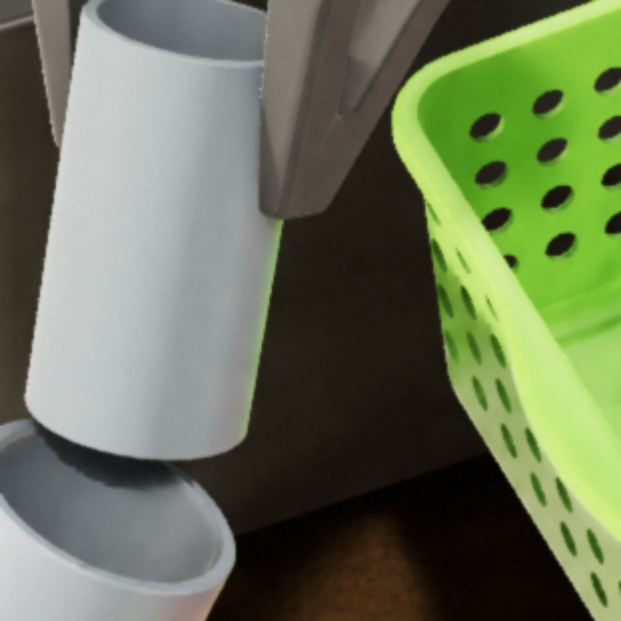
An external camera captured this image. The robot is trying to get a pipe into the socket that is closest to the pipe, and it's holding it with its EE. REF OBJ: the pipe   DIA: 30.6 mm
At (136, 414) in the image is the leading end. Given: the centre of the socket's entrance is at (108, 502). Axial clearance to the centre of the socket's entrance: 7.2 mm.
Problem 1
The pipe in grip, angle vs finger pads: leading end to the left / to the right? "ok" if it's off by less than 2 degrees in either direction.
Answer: ok
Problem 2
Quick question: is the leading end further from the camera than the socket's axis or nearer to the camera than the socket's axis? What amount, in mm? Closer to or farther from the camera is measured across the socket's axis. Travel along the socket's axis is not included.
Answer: 12.8 mm further
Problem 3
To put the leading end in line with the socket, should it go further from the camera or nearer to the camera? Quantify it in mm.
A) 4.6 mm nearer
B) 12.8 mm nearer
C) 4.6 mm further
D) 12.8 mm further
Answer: B
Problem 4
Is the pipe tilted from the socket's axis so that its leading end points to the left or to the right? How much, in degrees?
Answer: 16 degrees right
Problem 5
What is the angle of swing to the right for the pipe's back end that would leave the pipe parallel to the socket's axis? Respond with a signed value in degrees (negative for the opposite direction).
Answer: 16
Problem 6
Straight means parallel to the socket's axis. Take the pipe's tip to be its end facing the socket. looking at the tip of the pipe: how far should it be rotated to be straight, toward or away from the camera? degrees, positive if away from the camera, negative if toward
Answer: +5°
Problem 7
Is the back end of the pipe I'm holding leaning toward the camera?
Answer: No.
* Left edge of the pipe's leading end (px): (27, 391)
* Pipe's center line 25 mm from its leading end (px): (163, 246)
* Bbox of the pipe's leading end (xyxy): [25, 369, 246, 460]
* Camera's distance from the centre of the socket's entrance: 49.9 cm
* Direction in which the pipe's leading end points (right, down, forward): [-0.20, 0.91, 0.38]
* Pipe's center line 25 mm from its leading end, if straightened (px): (209, 269)
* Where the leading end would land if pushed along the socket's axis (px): (116, 455)
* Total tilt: 17 degrees
